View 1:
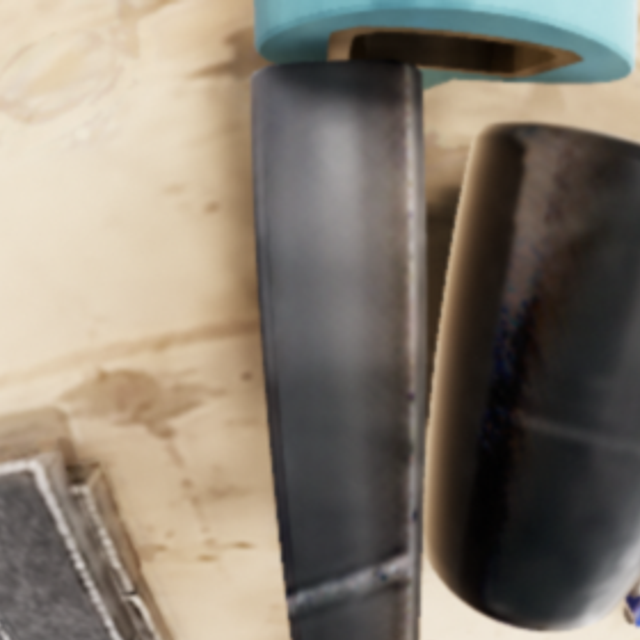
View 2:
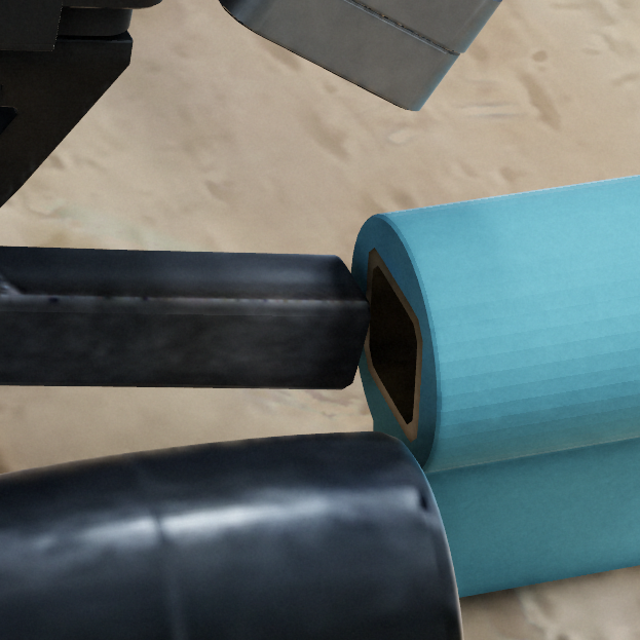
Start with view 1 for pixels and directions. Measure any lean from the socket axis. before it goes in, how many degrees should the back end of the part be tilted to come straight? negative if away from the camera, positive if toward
-11°

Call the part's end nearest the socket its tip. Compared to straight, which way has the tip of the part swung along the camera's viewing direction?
Away from the camera

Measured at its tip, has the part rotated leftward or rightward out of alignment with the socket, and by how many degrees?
Leftward, 2°

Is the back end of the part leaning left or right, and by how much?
Right, 2°

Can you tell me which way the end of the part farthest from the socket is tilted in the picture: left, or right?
Right

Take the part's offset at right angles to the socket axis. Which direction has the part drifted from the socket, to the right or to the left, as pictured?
It has drifted to the left.

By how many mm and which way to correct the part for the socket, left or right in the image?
13.2 mm right

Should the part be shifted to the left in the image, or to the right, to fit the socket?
It should be shifted to the right.

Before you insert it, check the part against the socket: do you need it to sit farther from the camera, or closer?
Closer
